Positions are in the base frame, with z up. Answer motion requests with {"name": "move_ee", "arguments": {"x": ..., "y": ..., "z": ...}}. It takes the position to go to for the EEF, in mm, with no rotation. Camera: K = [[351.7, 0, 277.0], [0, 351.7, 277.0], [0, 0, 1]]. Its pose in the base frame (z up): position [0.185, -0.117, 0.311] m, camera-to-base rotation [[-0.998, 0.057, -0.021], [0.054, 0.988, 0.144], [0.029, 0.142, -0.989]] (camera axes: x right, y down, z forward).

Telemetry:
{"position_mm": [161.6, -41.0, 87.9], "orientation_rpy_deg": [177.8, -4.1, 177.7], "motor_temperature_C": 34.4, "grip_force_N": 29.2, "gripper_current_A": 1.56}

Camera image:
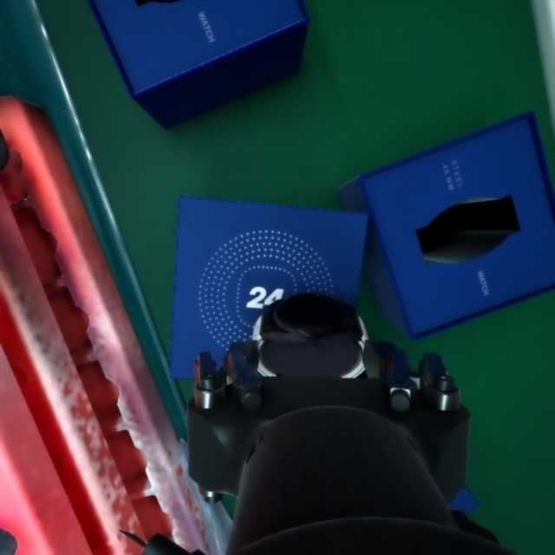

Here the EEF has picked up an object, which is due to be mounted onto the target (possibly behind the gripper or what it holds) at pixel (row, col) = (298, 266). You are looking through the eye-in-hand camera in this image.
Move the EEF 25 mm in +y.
{"name": "move_ee", "arguments": {"x": 161.6, "y": -16.0, "z": 87.9}}

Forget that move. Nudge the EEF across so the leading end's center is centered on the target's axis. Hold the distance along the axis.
{"name": "move_ee", "arguments": {"x": 189.5, "y": -39.5, "z": 87.9}}
